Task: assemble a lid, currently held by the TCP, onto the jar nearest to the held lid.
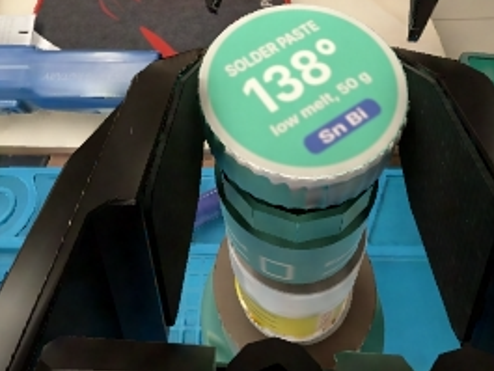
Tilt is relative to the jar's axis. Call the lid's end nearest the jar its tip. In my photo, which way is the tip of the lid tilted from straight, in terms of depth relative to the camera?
Away from the camera
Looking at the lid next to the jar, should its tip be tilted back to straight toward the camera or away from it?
Its tip should be tilted back toward the camera.
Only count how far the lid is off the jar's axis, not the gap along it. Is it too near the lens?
No
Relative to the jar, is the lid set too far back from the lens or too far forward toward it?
Too far back from the lens, 3.4 mm.
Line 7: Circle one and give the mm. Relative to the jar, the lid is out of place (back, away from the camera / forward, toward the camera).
Back, away from the camera, 3.4 mm
